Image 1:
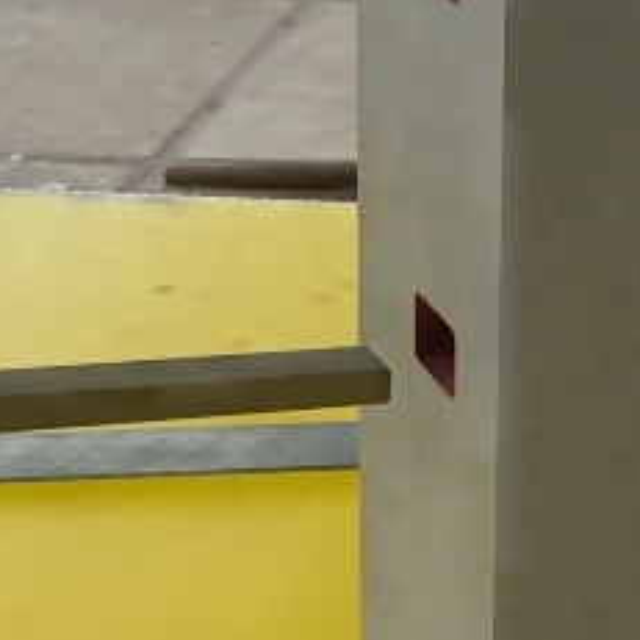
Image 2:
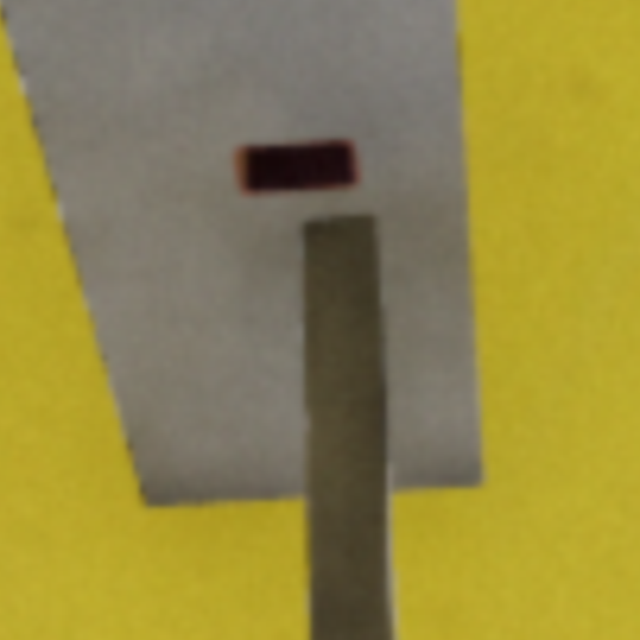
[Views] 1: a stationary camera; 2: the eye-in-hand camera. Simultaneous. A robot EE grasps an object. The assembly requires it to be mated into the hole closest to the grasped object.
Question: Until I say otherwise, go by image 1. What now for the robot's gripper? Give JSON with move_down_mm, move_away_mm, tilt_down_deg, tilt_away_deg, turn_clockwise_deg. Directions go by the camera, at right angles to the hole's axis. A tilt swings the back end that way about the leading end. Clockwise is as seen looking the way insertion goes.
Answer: {"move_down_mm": -1.7, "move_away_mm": 3.0, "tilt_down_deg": 4, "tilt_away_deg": 2, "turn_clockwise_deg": 3}

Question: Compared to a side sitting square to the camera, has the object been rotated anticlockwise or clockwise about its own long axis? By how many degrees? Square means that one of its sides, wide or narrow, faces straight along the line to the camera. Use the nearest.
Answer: clockwise, 21.9°
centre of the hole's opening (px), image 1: (434, 344)
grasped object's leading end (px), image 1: (380, 373)
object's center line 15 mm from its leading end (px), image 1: (199, 386)
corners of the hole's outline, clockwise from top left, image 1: (415, 289), (455, 332), (454, 401), (415, 356)
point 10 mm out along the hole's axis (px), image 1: (320, 361)
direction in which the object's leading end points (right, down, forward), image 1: [0.94, -0.02, 0.34]
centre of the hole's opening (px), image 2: (296, 167)
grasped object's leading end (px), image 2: (340, 225)
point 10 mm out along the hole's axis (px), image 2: (299, 268)
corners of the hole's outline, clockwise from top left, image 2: (236, 148), (350, 140), (356, 185), (244, 193)
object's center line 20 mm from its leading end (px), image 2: (346, 425)
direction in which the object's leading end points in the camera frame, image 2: [-0.03, -0.83, 0.56]
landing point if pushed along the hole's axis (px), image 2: (338, 166)
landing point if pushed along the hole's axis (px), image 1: (449, 363)

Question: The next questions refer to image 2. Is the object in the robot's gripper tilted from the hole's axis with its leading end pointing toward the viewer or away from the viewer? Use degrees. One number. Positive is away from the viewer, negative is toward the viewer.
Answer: 4.7

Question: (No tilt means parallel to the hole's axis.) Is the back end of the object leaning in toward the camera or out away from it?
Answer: toward
